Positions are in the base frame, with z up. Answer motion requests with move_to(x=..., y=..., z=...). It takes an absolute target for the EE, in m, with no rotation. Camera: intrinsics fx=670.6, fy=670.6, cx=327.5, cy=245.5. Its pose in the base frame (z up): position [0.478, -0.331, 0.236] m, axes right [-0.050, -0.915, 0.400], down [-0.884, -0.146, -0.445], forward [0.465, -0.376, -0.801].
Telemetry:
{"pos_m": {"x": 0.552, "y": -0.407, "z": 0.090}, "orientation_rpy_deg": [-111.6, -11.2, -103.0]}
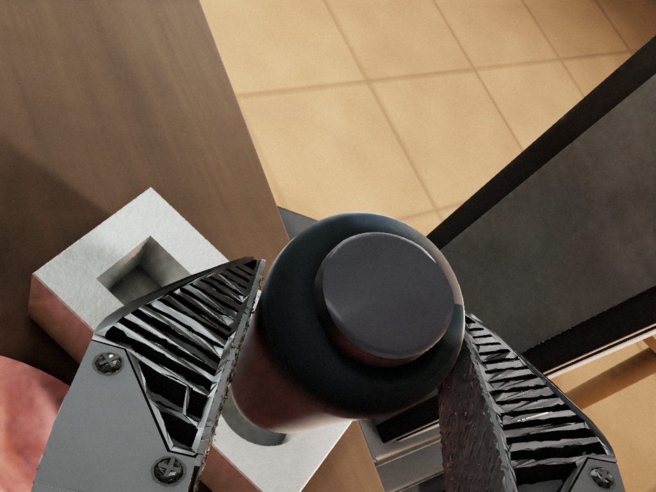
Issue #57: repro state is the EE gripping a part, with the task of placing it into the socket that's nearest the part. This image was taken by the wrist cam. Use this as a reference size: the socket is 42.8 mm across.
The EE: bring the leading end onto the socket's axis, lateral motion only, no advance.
move_to(x=0.552, y=-0.407, z=0.090)
